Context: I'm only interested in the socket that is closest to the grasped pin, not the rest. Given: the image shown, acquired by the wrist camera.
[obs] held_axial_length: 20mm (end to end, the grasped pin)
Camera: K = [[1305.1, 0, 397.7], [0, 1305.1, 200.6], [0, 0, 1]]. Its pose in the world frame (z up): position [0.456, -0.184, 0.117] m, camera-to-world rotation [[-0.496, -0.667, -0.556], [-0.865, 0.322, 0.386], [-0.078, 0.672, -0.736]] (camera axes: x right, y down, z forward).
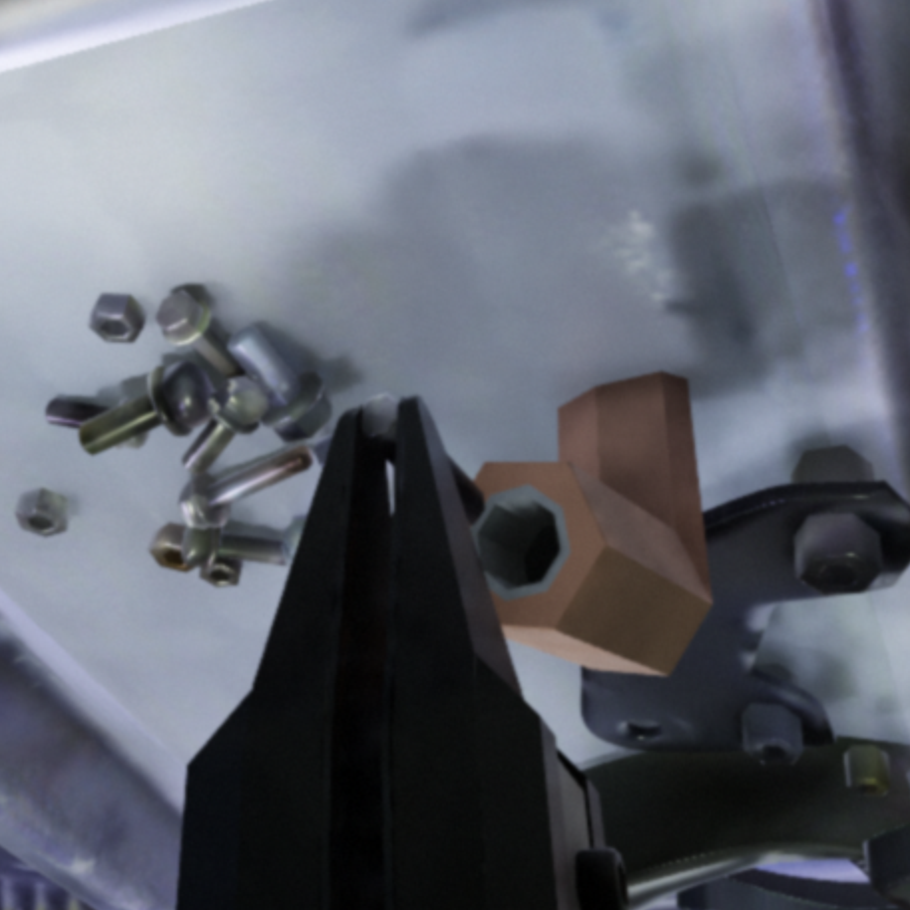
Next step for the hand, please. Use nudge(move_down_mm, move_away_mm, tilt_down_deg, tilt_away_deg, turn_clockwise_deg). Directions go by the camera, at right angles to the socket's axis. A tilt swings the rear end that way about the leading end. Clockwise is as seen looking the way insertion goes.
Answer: nudge(0.7, -4.5, 11, -5, 0)

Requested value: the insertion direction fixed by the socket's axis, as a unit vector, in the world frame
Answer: [-0.95, 0.00, -0.32]

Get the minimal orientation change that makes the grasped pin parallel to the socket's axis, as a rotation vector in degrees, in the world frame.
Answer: [-1, -12, 3]

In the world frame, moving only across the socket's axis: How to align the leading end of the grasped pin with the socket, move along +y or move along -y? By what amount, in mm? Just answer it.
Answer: -y, 3.2 mm

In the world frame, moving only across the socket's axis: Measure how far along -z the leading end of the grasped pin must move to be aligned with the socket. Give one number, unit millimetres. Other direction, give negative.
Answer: -3.1

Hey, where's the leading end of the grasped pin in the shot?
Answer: (465, 507)

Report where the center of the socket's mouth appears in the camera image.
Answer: (517, 541)

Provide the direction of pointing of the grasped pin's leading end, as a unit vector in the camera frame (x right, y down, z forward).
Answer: [0.45, 0.60, 0.66]

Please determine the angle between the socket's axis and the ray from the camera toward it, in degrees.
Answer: 28°

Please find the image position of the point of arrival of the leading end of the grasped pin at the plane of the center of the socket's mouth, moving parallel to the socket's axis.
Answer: (486, 518)

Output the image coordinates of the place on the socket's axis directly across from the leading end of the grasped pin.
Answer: (497, 531)
